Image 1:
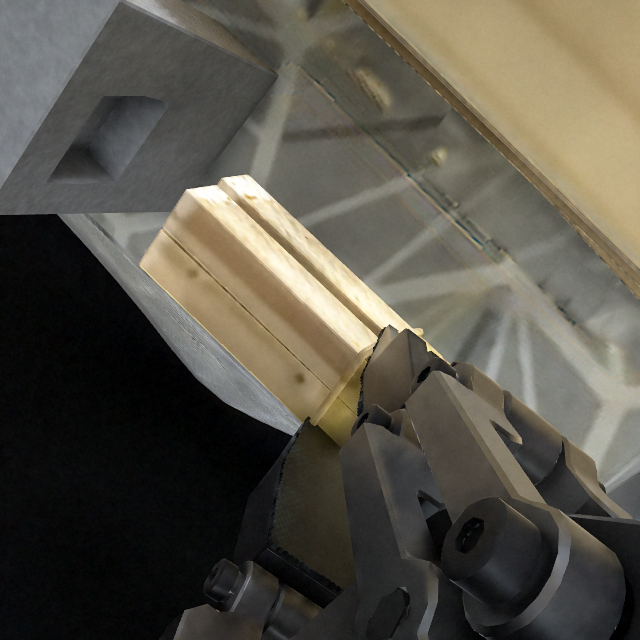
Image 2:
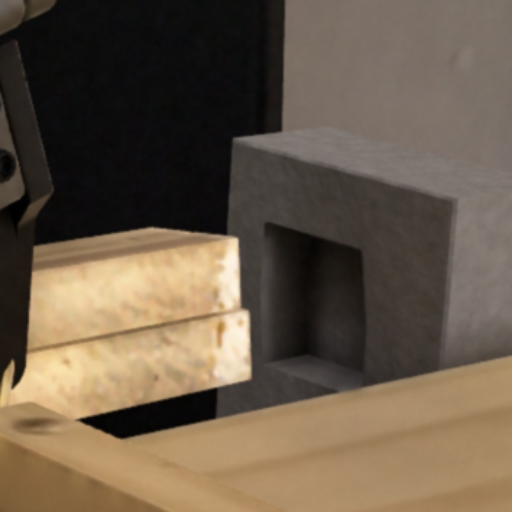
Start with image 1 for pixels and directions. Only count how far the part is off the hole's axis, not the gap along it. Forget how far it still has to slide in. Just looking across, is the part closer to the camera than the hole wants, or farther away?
closer
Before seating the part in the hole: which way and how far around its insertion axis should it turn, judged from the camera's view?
clockwise 8°
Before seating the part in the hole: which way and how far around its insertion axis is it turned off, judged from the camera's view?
counterclockwise 8°
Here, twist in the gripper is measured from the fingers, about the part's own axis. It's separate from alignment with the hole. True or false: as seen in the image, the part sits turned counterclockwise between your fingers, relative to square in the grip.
True
